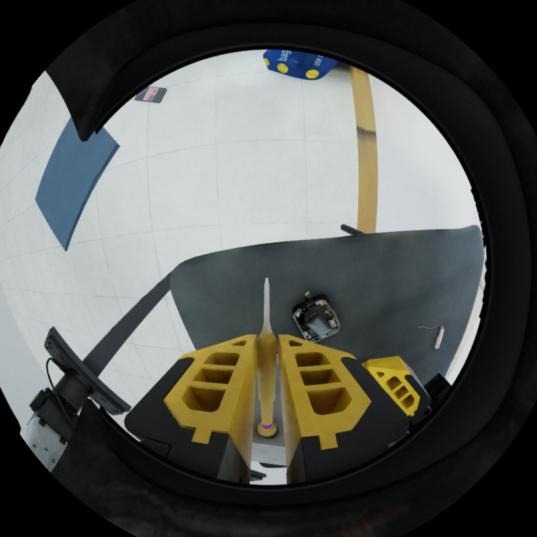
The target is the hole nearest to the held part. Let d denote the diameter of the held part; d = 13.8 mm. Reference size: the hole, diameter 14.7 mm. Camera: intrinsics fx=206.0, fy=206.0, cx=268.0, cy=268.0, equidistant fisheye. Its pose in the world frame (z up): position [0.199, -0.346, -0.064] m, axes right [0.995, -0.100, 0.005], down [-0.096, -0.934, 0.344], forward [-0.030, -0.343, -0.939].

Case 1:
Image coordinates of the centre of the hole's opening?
(269, 431)
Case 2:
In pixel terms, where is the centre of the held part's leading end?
(267, 429)
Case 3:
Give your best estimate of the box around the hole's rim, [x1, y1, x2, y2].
[259, 423, 279, 439]
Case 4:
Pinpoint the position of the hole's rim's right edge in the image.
(279, 430)
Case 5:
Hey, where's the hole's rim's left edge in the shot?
(259, 431)
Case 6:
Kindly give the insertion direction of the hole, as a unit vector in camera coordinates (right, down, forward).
[0.01, 0.94, 0.34]
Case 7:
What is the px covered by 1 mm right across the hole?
1.3
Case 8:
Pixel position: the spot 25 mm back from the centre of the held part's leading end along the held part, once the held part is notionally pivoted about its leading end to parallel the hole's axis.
(266, 415)
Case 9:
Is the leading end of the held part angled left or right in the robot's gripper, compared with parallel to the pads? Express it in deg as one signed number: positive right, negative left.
-1
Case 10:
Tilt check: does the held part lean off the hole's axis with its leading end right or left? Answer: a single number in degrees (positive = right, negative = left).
-1
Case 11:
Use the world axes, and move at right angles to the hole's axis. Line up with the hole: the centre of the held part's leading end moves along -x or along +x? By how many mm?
1.9 mm +x
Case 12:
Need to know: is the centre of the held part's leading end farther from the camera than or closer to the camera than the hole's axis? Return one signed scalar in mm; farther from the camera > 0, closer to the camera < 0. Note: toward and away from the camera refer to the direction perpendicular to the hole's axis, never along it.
0.2
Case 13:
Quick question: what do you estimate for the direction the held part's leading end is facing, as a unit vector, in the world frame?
[-0.10, -0.99, -0.02]
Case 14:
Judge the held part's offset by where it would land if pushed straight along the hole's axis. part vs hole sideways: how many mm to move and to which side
1.9 mm, right
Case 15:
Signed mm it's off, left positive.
1.9 mm
